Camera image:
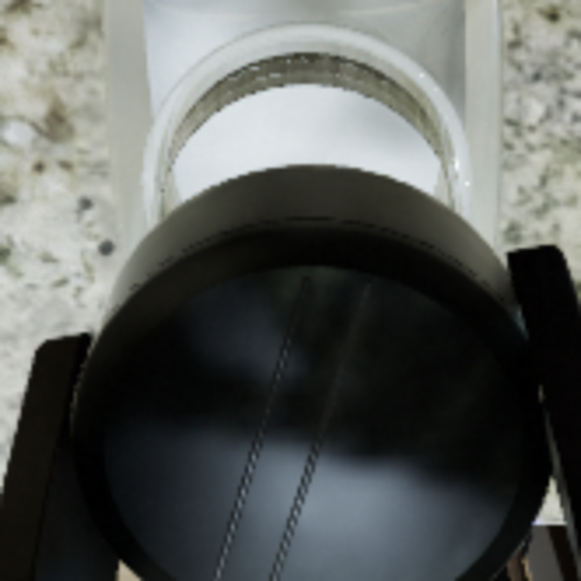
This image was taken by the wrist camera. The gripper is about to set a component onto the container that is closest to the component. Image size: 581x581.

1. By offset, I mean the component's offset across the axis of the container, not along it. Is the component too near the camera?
No

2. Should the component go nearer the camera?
Yes

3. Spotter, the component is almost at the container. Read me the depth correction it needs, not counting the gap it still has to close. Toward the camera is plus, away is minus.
+3 mm
